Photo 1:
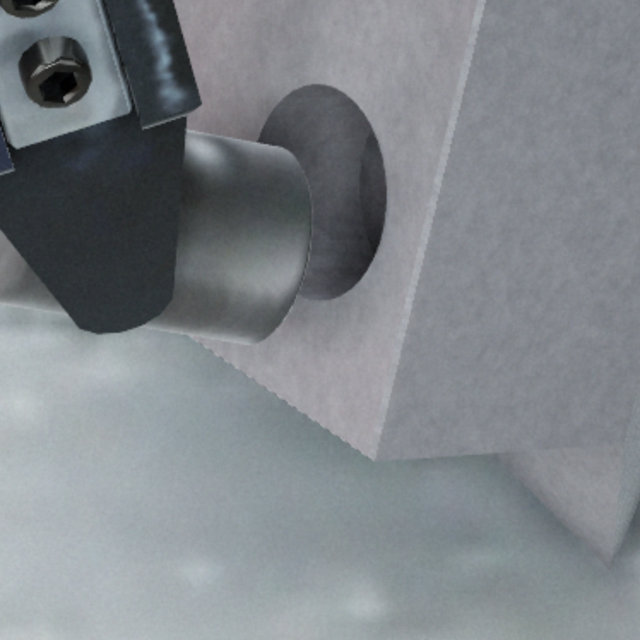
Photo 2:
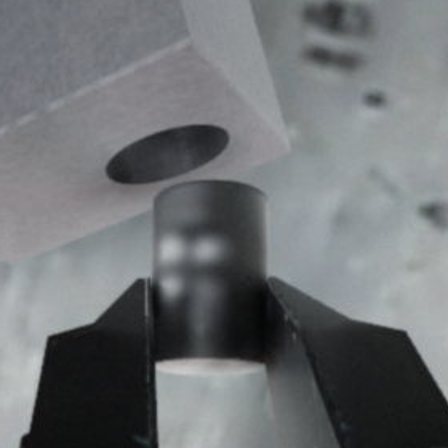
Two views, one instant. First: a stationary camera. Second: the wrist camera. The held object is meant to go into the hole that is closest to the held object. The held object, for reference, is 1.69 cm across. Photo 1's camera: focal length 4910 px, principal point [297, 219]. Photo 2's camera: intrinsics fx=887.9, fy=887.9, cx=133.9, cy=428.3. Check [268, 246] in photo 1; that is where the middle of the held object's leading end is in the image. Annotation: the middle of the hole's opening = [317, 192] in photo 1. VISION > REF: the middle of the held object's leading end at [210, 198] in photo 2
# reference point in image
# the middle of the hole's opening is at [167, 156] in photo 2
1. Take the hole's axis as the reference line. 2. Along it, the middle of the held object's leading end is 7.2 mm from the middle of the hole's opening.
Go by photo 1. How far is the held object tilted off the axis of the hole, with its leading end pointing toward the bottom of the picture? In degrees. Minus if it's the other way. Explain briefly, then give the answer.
Leading end at [268, 246]
10 mm back along its center line: [163, 228]
If it were straight, that would be at [174, 249]
The difference has a component of 21.8 px toward the top of the picture
At about 11.95 px/mm, that's 21.8 / 11.95 = 1.8 mm
Its back end leans asin(1.8 / 10) = 10° that way, so its leading end points toward the bottom of the picture
Answer: +10
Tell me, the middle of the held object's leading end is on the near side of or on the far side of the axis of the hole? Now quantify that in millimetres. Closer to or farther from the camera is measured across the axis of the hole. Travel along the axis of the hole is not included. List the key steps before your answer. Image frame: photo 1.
Photo 1: leading end at [268, 246], hole at [317, 192]
Photo 2: leading end at [210, 198], hole at [167, 156]
Let g be the gap along the axis, d the offset away from photo 1's camera, and s the offset downward in photo 1
s ≈ 4.5 mm
In photo 1 it looks 4.3 mm out along the axis: 0.78 g + 0.63 d = 4.3
In photo 2 it looks 4.5 mm across the axis (right is positive): -0.77 d + 0.63 s = 4.5
Solving: g = 7.3 mm, d = -2.2 mm
Answer: 2.2 mm to the near side
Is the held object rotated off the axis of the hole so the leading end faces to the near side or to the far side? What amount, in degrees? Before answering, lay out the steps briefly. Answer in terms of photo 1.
If it were straight, the held object would be seen about 51° from end-on
It's seen about 63° from end-on
Its back end leans 63 - 51 = 12° to the far side, so its leading end points to the near side
Answer: 12° to the near side
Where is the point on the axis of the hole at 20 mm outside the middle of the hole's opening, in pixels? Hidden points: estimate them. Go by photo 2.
[202, 286]
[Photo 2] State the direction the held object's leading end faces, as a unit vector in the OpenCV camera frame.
[0.02, -1.00, 0.07]
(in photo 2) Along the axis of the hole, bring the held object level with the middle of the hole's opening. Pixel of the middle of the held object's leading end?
[198, 152]
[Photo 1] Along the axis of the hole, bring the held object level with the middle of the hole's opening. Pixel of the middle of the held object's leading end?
[334, 244]
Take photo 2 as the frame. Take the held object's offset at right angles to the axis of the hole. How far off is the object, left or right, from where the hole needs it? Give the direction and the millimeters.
4.4 mm right
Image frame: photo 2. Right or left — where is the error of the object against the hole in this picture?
Right
